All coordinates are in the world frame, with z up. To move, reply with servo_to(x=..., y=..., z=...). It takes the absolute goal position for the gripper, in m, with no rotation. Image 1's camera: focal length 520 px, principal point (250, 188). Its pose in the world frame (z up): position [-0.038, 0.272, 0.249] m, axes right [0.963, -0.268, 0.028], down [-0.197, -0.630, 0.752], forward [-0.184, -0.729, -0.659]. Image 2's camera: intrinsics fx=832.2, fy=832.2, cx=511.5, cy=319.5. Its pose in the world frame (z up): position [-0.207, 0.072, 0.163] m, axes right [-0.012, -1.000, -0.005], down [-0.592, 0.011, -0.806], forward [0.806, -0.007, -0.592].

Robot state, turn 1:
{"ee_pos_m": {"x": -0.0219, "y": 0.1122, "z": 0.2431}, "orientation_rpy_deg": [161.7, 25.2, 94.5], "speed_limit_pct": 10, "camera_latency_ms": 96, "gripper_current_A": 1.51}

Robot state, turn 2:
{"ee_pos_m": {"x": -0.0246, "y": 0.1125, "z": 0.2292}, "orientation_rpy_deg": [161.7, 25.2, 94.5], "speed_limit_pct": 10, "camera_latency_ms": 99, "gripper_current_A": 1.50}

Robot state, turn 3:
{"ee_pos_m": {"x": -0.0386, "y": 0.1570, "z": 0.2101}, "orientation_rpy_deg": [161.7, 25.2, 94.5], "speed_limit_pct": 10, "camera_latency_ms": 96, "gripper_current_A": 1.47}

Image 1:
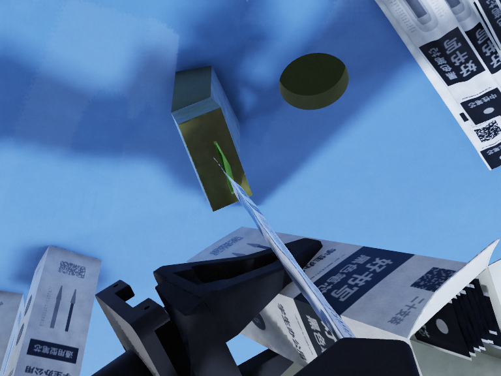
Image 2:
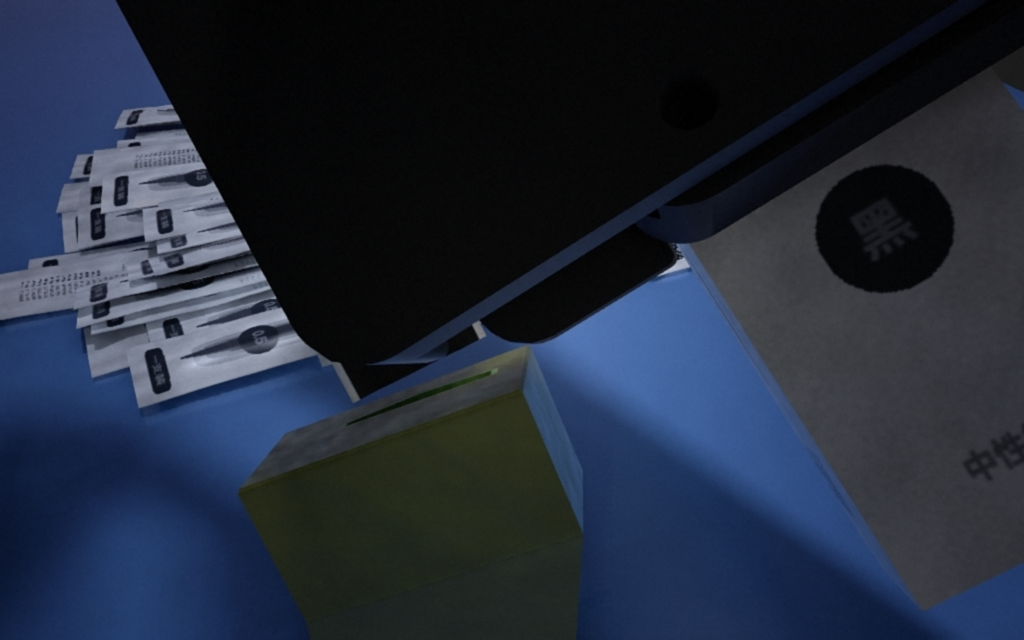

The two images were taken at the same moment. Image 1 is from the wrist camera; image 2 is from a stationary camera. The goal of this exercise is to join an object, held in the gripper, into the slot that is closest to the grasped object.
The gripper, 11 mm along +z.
servo_to(x=-0.0386, y=0.1570, z=0.2211)
